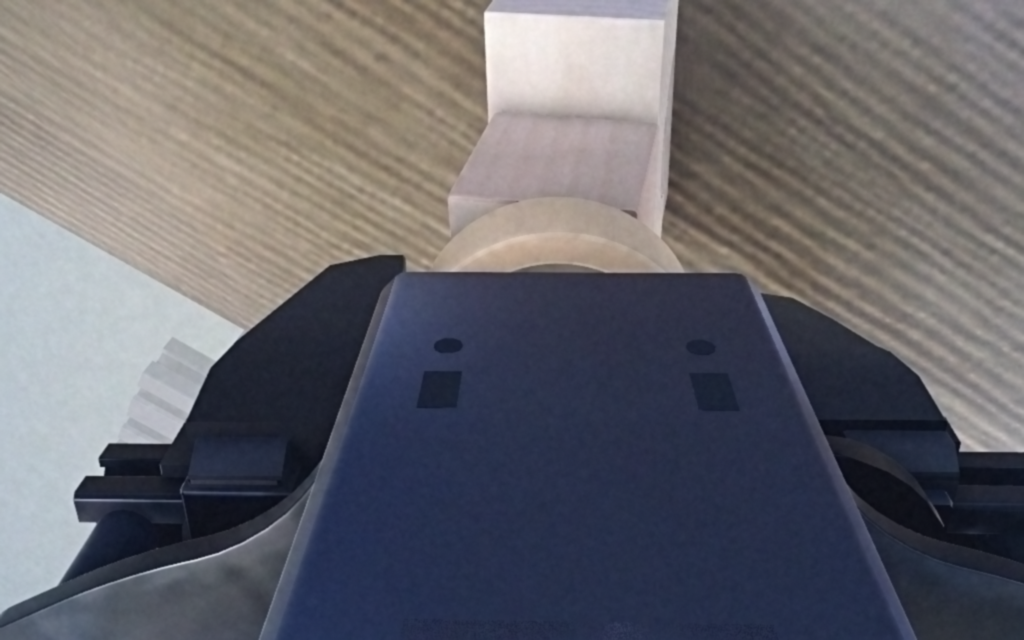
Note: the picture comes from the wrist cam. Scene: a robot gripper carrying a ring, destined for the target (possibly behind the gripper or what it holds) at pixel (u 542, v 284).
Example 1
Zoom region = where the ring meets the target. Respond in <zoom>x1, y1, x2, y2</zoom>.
<zoom>350, 110, 830, 590</zoom>
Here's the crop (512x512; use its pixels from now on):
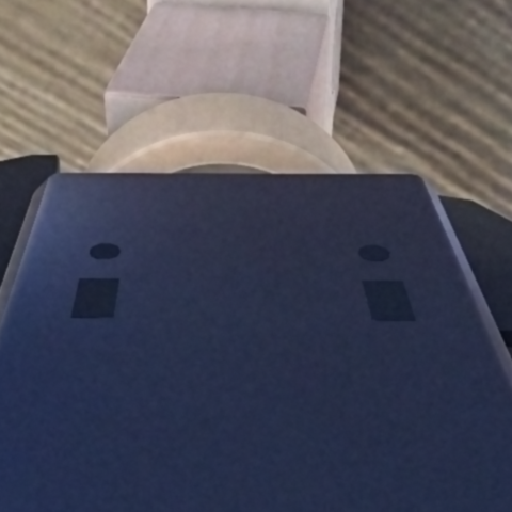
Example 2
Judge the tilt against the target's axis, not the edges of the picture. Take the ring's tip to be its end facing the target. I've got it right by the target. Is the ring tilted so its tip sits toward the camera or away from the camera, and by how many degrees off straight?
Tip away from the camera, 14°
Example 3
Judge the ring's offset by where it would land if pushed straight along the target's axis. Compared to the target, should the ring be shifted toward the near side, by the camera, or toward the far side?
Toward the near side, 1.8 mm.
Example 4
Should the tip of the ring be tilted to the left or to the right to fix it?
The tip should be tilted to the right.
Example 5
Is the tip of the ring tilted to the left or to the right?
The tip is tilted to the left.
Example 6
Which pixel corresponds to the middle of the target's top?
(204, 186)
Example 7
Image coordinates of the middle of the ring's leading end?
(218, 233)
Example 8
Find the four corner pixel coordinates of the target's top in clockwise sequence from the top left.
(100, 89), (310, 106), (301, 277), (113, 255)
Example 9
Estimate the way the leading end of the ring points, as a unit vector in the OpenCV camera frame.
[0.03, -0.42, 0.91]
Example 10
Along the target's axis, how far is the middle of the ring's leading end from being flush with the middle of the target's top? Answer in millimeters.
7.1 mm
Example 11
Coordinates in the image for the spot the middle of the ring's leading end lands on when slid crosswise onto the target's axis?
(194, 214)
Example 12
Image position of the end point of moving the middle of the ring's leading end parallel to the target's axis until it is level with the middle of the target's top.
(227, 204)
